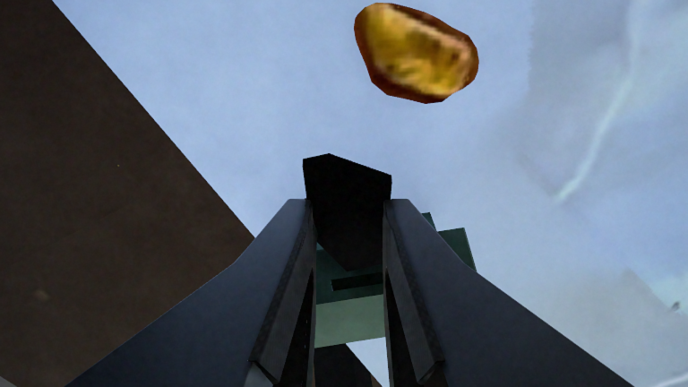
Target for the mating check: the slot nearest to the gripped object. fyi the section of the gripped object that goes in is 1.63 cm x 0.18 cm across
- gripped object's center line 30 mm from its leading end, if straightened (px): [350, 199]
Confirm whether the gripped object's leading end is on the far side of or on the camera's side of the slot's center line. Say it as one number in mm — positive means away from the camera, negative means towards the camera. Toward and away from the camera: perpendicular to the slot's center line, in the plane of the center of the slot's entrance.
2.0
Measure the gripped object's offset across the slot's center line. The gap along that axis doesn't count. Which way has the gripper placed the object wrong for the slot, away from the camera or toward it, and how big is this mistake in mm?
Away from the camera, 2.0 mm.
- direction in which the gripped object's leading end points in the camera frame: [0.15, 0.63, 0.76]
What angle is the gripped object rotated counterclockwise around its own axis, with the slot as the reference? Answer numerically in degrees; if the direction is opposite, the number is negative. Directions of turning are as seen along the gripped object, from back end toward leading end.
-7
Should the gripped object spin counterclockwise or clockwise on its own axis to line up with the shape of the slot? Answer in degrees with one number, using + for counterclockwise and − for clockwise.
7
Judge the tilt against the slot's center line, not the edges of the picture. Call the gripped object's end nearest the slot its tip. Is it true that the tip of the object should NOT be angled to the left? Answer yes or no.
no
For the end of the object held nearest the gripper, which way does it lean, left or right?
left
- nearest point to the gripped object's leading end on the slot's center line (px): [367, 274]
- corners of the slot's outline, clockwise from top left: [330, 279], [403, 268], [406, 279], [332, 291]
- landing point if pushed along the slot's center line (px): [359, 272]
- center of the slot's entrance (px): [368, 279]
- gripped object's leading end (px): [358, 267]
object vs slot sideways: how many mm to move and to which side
1.9 mm, right
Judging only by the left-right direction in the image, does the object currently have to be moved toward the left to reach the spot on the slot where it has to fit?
No
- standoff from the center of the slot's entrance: 3.0 mm
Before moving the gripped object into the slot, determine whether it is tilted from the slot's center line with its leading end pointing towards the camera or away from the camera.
towards
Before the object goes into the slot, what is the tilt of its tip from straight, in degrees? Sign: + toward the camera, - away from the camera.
+8°
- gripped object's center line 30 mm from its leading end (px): [337, 183]
